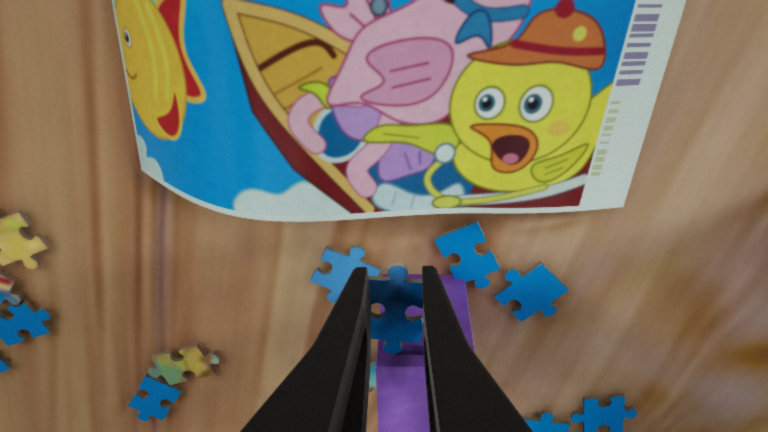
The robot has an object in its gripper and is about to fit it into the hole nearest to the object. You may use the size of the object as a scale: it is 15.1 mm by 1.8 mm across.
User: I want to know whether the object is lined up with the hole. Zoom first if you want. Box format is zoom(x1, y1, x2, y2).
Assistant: zoom(270, 220, 470, 420)
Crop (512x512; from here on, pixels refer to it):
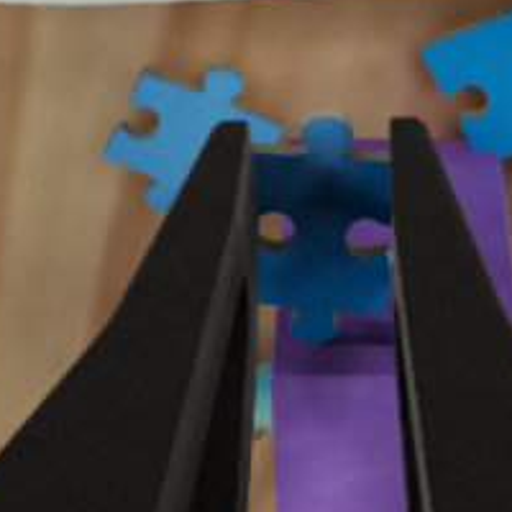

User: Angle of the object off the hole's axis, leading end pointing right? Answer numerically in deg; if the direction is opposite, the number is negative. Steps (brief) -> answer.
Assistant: Leading end at (313, 336)
30 mm back along its center line: (328, 112)
If it were straight, that would be at (308, 109)
The difference has a component of 20.1 px right
At about 10.1 px/mm, that's 20.1 / 10.1 = 2.0 mm
Its back end leans asin(2.0 / 30) = 4° that way, so its leading end points left
Answer: -4

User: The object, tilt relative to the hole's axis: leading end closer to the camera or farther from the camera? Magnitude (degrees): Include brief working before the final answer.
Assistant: Leading end at (313, 336)
30 mm back along its center line: (328, 112)
If it were straight, that would be at (308, 109)
The difference has a component of 2.1 px closer to the camera
At about 5.76 px/mm, that's 2.1 / 5.76 = 0.4 mm
Its back end leans asin(0.4 / 30) = 1° that way, so its leading end points farther from the camera
Answer: farther, 1 degree

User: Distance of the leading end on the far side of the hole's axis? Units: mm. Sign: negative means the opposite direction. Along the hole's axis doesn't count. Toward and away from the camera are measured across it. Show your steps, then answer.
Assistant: Leading end at (313, 336), hole at (400, 332)
Gap along the axis ≈ 2.0 mm
Pushed straight in, it lands at (313, 350)
Its miss has a component of 18.4 px closer to the camera
Scale that way ≈ 6.39 px/mm
Offset = 18.4 / 6.39 = 2.9 mm
Answer: -2.9

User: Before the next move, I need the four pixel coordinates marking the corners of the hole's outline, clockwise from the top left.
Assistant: (323, 319), (476, 321), (479, 346), (322, 344)

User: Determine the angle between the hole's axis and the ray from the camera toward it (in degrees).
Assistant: 47 degrees
